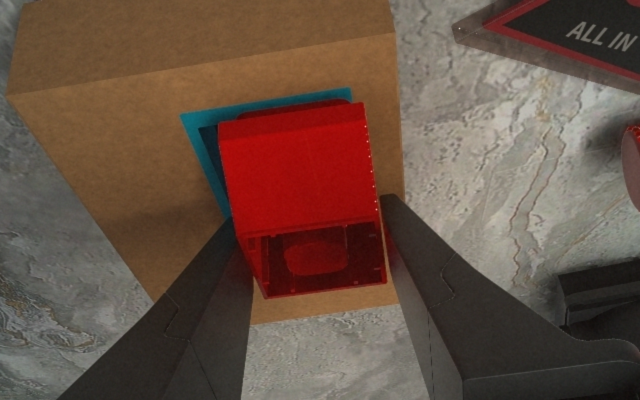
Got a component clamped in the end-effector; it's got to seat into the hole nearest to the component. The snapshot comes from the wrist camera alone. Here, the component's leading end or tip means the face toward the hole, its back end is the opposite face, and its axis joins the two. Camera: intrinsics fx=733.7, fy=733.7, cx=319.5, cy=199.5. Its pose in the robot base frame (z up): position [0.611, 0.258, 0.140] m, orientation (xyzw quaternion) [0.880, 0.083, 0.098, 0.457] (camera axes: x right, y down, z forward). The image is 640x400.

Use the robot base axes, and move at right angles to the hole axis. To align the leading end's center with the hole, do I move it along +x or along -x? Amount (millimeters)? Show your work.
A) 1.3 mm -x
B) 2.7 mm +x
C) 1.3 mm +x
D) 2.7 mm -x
Move right ≈ -5.2 mm, along [0.96, 0.27, 0.00]
Move to the far side ≈ 8.4 mm, along [0.27, -0.96, 0.00]
x: -5.2 × 0.96 + 8.4 × 0.27 = -2.7 mm
Answer: D
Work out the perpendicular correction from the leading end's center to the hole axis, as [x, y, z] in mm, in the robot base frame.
[-2.7, -9.5, 0.0]
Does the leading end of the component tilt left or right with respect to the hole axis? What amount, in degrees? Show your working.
Leading end at (310, 179)
20 mm back along its center line: (315, 247)
If it were straight, that would be at (317, 246)
The difference has a component of 1.7 px left
At about 4.2 px/mm, that's 1.7 / 4.2 = 0.4 mm
Its back end leans asin(0.4 / 20) = 1° that way, so its leading end points right
Answer: Right, 1°
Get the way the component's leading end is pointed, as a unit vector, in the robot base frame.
[0.02, 0.01, -1.00]
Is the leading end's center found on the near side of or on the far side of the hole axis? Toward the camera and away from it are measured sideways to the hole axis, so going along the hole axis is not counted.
Near side
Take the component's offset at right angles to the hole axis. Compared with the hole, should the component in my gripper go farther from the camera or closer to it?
It should go farther from the camera.
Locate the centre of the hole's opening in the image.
(291, 196)
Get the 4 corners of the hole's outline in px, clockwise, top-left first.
(197, 127), (340, 104), (363, 248), (254, 264)
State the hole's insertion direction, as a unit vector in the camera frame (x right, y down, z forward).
[-0.10, -0.82, 0.56]
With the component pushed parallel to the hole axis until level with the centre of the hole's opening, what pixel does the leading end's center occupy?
(309, 175)
